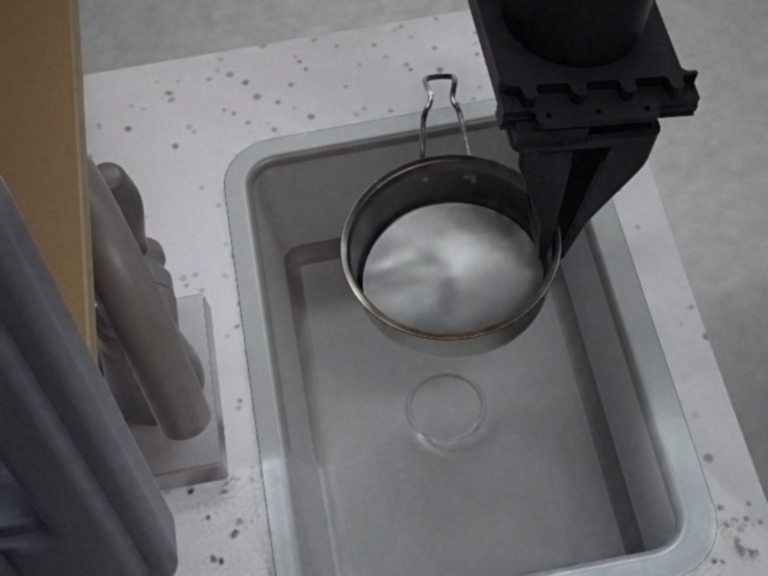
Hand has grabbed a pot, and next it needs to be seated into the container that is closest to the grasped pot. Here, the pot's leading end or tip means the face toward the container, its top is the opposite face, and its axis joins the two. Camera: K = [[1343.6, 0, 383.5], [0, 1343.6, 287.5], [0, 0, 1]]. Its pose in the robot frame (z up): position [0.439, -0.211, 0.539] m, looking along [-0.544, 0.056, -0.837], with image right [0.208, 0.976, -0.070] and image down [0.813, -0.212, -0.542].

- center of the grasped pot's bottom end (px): (452, 277)
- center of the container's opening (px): (444, 334)
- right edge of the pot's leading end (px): (547, 271)
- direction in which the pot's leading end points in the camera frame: [0.08, 0.52, 0.85]
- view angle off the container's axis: 31 degrees
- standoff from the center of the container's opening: 0.0176 m
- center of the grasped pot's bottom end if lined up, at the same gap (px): (443, 314)
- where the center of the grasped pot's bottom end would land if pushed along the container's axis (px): (453, 298)
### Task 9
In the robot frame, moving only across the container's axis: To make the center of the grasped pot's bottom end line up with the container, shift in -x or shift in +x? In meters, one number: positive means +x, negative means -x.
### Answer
+0.0182
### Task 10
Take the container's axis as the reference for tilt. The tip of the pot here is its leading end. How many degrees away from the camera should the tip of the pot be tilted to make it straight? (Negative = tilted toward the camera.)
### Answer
-2°
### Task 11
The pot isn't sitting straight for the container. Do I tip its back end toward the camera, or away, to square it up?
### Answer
Away
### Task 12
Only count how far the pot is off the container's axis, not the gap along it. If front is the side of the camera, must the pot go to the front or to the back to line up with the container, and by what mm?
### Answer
To the front, 19.5 mm.
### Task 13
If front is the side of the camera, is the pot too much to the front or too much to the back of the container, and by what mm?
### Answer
Too much to the back, 19.5 mm.
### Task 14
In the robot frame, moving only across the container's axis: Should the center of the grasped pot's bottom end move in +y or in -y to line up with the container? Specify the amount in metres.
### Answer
-y, 0.0087 m
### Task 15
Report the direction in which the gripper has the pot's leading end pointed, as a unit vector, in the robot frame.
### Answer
[-0.03, 0.02, -1.00]
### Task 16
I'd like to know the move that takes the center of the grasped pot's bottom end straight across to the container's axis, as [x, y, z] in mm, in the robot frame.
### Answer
[18.2, -8.7, 0.0]
